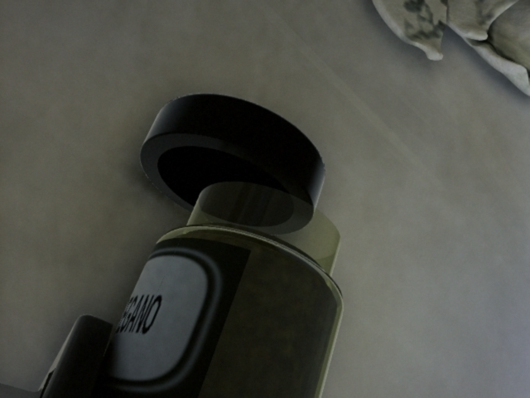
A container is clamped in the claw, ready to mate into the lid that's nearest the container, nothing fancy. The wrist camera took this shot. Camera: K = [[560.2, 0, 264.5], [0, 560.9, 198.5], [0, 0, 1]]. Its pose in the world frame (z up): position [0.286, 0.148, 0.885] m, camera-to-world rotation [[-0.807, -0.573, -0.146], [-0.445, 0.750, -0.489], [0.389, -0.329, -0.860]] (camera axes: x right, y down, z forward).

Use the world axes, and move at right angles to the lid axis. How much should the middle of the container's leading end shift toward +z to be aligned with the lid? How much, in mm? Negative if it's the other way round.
-6
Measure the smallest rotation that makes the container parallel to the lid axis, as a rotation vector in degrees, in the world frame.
[0, 0, 0]
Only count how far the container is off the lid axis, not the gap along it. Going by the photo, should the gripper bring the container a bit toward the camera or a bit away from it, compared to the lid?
A bit away from the camera, 4 mm.
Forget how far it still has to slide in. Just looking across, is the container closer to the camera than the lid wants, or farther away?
closer
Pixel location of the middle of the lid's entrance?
(225, 190)
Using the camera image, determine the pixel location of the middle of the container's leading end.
(268, 224)
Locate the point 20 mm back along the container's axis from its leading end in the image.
(240, 302)
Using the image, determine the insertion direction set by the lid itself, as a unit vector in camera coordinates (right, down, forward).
[0.30, -0.84, 0.45]
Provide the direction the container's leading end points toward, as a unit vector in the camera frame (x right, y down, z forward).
[0.31, -0.83, 0.46]
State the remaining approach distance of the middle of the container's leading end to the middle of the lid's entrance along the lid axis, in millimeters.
6 mm
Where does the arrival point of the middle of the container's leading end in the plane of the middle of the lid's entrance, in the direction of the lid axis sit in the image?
(276, 201)
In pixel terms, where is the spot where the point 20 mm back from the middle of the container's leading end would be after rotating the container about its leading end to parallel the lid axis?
(240, 303)
